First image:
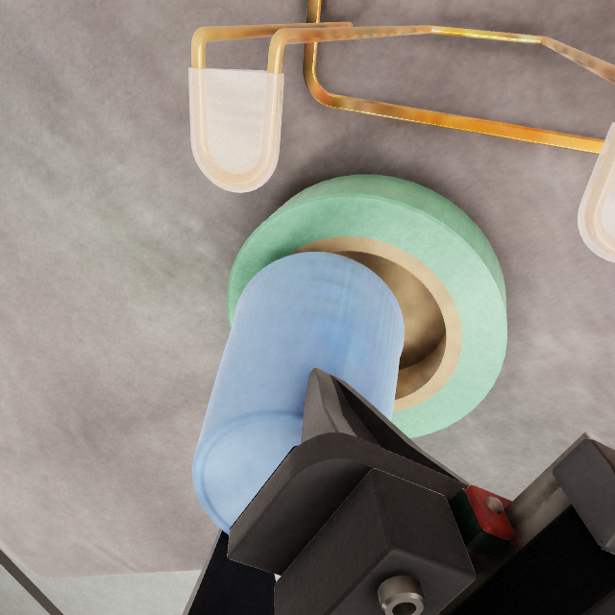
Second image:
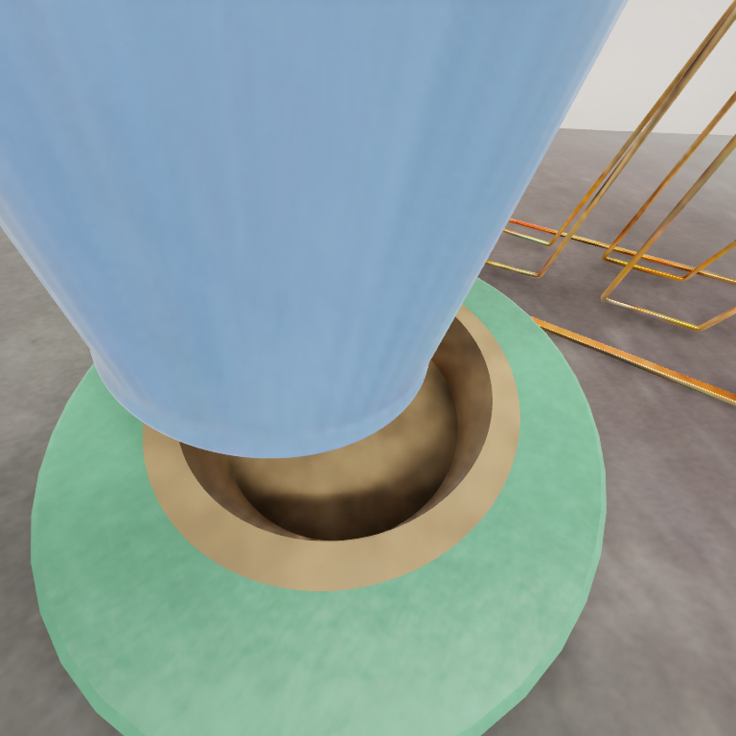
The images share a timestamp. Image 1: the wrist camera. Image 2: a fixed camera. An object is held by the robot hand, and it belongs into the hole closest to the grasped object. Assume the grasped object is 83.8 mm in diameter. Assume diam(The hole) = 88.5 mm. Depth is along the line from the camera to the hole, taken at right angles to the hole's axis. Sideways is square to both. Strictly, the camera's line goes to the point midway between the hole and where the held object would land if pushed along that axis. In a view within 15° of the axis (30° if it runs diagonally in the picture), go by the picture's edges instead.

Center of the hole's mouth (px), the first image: (355, 332)
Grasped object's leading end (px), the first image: (317, 333)
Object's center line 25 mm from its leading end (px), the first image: (312, 357)
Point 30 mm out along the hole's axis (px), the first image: (340, 367)
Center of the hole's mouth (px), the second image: (341, 359)
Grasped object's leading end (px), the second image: (294, 310)
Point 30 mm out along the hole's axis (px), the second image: (332, 268)
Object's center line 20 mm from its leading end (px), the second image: (296, 242)
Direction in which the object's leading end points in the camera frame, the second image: [-0.26, 0.58, 0.77]
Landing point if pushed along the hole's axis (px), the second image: (300, 334)
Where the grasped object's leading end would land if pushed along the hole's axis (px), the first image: (323, 323)
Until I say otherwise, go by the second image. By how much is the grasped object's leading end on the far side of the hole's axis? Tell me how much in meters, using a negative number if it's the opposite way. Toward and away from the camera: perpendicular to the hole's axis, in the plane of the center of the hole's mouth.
0.0130
